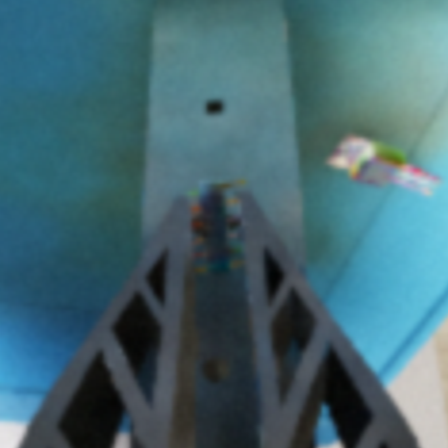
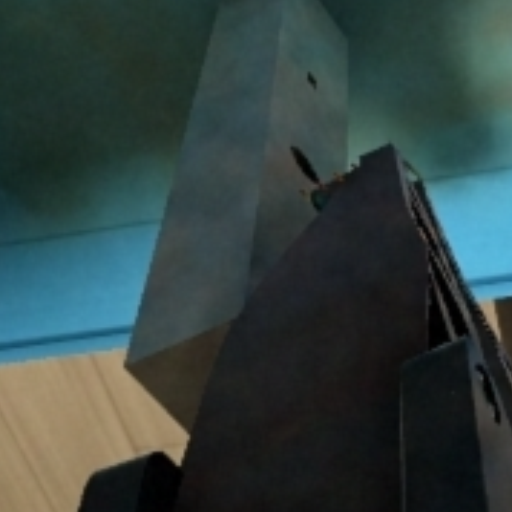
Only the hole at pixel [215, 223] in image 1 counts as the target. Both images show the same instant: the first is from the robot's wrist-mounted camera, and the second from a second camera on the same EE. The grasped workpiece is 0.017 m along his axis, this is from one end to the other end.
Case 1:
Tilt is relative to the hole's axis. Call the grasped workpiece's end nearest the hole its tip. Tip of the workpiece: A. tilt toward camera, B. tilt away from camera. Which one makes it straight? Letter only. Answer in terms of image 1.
B

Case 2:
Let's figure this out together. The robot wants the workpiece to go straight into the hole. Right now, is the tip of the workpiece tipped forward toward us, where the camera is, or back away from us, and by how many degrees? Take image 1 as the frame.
Forward toward us, 7 degrees.

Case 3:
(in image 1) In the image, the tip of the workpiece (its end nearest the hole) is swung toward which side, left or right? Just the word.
left

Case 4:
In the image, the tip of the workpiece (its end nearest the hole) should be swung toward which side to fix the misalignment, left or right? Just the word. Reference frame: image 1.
right

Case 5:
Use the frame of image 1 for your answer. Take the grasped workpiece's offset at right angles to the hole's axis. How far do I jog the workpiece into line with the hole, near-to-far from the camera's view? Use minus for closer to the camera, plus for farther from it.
+9 mm

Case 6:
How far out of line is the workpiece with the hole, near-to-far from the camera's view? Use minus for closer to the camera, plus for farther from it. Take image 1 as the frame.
-9 mm

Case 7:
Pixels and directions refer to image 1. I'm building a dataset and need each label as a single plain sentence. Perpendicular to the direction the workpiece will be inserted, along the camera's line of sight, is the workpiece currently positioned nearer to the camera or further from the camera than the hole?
It is positioned nearer to the camera.
